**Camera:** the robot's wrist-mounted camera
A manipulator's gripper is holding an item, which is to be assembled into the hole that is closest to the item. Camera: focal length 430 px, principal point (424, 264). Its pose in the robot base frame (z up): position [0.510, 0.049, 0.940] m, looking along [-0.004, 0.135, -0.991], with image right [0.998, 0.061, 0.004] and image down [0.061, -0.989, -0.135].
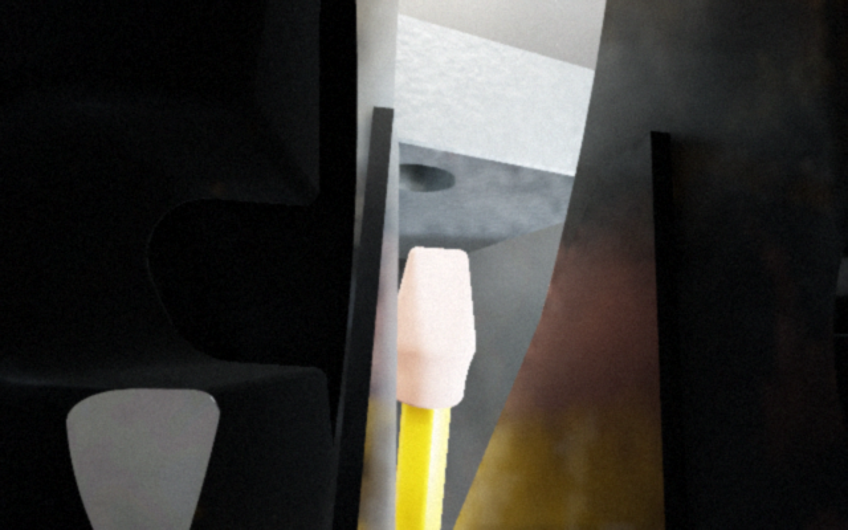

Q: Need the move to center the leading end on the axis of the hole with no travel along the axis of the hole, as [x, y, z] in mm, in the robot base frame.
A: [-4.7, 0.0, -7.9]
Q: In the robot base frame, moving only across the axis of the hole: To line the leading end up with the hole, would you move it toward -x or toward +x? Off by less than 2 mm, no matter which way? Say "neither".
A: -x
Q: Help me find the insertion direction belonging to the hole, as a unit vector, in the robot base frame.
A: [0.00, 1.00, 0.00]
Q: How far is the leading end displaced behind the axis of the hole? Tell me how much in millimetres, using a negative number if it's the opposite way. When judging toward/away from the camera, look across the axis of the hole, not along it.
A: -7.9
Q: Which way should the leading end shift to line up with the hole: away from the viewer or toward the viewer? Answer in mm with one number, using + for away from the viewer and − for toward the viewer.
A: 7.9
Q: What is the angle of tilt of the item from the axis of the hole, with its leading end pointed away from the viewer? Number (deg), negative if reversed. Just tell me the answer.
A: -12
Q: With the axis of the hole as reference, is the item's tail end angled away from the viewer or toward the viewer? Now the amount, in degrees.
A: 12° away
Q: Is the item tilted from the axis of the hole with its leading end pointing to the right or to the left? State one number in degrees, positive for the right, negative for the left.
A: 1
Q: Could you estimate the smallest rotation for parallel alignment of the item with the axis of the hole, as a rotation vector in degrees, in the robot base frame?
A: [-12, 0, 1]
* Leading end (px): (439, 248)
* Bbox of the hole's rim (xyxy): [373, 163, 456, 192]
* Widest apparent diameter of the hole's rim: 83 px
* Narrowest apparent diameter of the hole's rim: 27 px
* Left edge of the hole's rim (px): (373, 176)
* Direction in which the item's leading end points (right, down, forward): [0.08, -0.99, -0.08]
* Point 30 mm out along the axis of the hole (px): (403, 352)
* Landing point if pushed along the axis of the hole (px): (443, 164)
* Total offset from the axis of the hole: 9.1 mm
